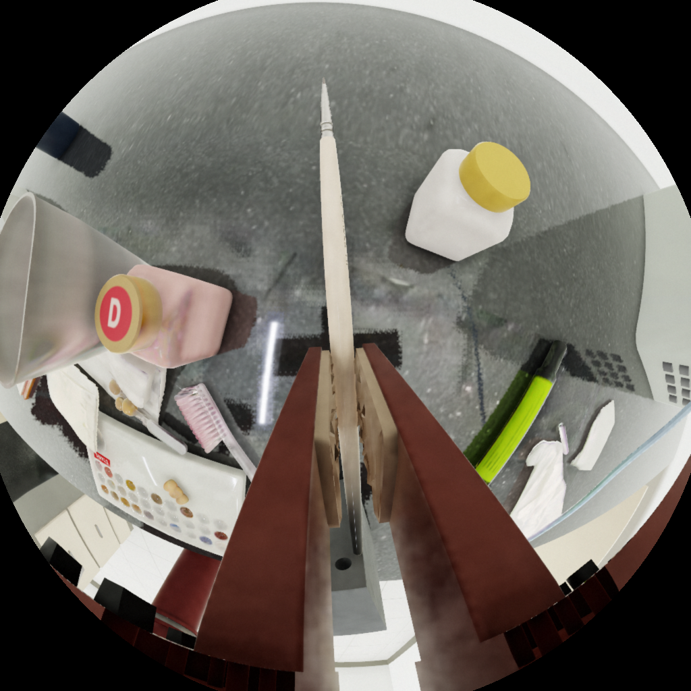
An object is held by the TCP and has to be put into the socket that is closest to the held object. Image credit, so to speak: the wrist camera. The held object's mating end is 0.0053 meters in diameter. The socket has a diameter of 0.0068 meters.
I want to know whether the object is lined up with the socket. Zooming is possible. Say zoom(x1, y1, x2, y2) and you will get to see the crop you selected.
zoom(310, 470, 410, 570)
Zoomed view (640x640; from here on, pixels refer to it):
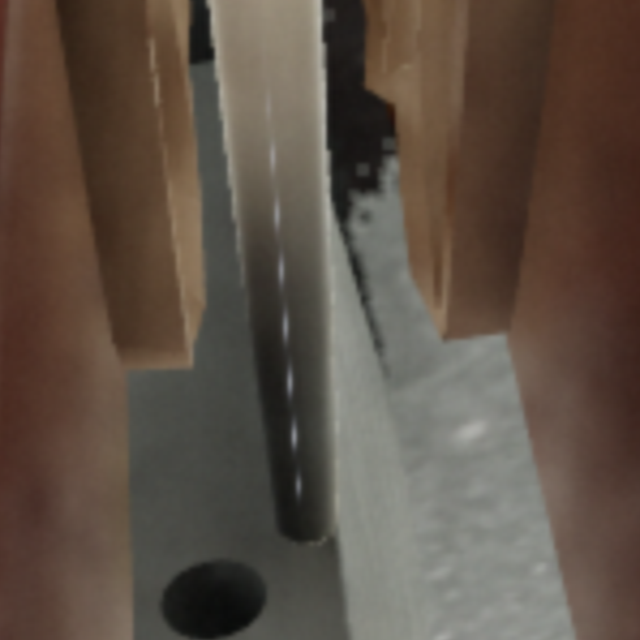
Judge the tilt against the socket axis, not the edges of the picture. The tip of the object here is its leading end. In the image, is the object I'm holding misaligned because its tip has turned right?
No
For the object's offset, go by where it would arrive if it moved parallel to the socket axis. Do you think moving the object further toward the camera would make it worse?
No
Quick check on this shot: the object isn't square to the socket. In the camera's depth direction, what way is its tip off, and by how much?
Away from the camera, 3°
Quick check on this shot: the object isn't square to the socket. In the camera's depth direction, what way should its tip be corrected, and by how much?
Toward the camera, 3°
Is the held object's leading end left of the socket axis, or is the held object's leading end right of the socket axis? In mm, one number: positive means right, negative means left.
7.2
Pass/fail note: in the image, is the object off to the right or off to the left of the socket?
Off to the right
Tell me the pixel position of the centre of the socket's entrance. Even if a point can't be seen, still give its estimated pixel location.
x=213, y=599
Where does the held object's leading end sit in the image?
x=307, y=532
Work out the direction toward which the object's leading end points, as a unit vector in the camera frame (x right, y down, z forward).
[0.07, 0.99, 0.10]
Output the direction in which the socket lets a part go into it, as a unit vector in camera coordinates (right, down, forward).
[0.23, 0.97, 0.10]
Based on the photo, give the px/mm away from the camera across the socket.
11.4
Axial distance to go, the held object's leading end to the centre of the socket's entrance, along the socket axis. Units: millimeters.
2.3 mm
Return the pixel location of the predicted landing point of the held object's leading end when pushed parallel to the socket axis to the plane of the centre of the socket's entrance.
x=315, y=551
